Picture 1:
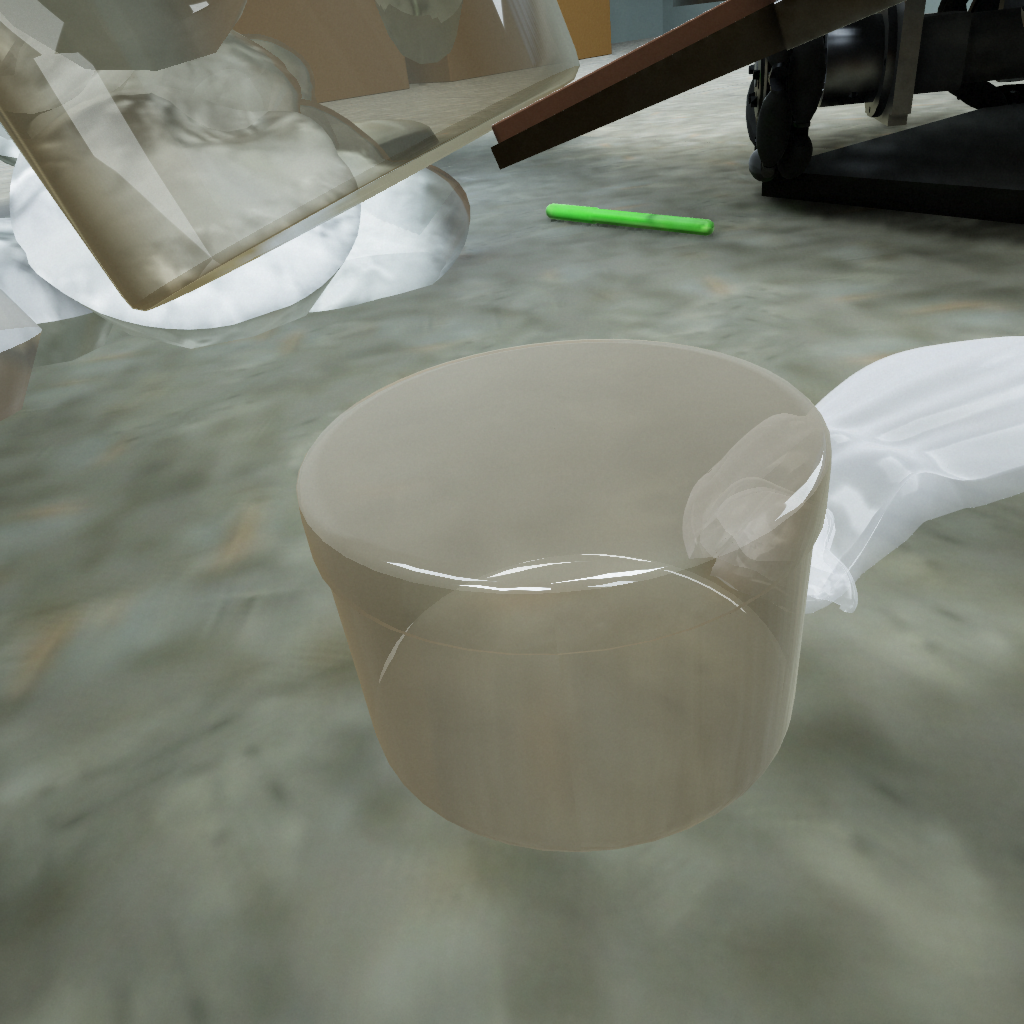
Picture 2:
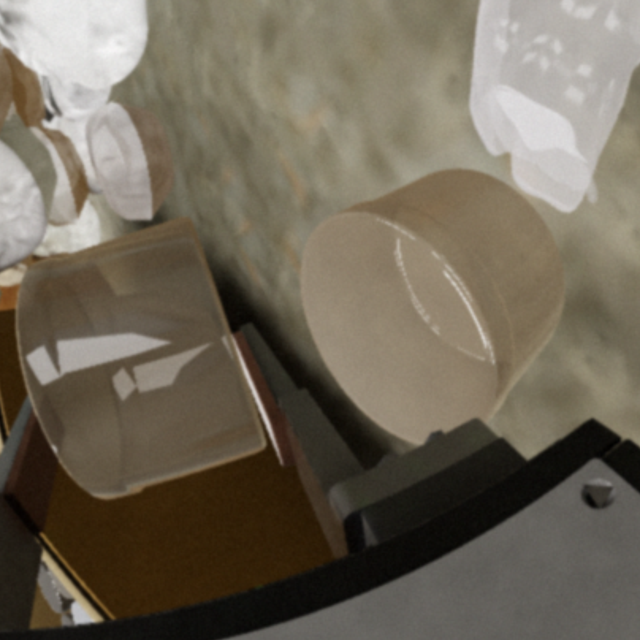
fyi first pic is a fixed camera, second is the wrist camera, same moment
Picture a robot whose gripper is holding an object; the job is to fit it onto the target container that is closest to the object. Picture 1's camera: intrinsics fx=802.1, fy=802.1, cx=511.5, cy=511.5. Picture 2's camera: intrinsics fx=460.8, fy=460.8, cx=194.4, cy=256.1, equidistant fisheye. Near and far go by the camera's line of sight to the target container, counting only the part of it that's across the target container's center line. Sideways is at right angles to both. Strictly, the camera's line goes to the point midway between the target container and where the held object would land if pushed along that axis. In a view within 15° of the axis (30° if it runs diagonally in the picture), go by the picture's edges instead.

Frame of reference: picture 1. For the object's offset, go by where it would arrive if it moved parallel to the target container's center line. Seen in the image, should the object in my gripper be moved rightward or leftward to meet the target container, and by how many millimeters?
Rightward, 29 mm

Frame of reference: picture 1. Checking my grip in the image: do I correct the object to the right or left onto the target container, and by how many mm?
Right, 29 mm

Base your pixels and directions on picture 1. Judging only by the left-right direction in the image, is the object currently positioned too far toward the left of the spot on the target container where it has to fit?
Yes

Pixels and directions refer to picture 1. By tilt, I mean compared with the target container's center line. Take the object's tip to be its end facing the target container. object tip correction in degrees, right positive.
-19.0

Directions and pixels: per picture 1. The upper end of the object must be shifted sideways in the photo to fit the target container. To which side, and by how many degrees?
Right, 19.0°

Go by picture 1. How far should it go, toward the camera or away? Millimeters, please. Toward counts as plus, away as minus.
+27 mm

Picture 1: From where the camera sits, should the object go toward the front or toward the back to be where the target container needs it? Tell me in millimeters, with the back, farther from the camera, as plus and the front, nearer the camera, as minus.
-27 mm

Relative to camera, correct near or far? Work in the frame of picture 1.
Near

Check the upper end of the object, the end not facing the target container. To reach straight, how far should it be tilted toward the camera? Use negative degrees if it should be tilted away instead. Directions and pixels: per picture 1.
8.6°

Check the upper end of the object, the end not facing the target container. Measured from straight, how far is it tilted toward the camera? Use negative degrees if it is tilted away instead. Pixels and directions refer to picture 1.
-8.6°
